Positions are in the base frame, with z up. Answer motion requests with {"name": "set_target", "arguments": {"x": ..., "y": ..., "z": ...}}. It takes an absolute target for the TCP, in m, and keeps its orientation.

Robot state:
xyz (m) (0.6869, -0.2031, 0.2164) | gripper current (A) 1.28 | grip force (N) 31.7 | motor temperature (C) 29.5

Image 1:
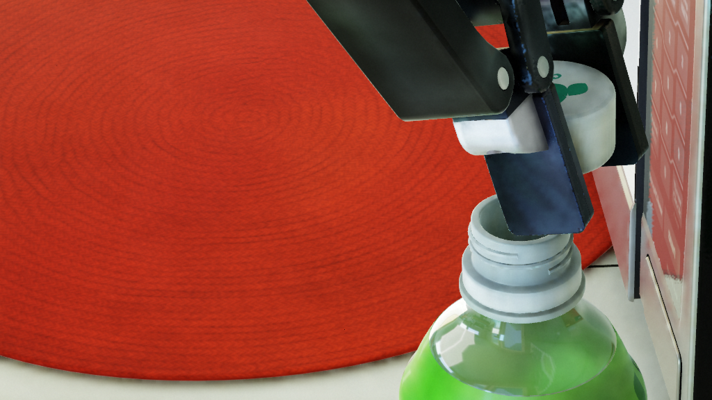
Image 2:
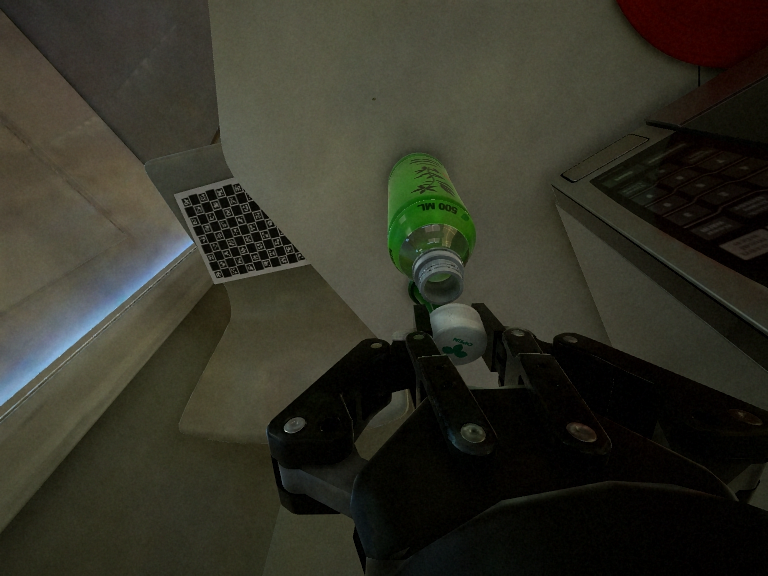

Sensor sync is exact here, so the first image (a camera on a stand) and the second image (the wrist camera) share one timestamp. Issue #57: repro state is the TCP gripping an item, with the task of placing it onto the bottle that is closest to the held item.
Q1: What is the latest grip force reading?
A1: 31.7 N
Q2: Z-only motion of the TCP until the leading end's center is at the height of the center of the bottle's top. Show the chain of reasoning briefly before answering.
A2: Now at (0.6869, -0.2031, 0.2164)
Move by (0.0000, 0.0000, -0.0210)
x: 0.6869 + 0.0000 = 0.6869
y: -0.2031 + 0.0000 = -0.2031
z: 0.2164 - 0.0210 = 0.1954
Answer: {"name": "set_target", "arguments": {"x": 0.6869, "y": -0.2031, "z": 0.1954}}
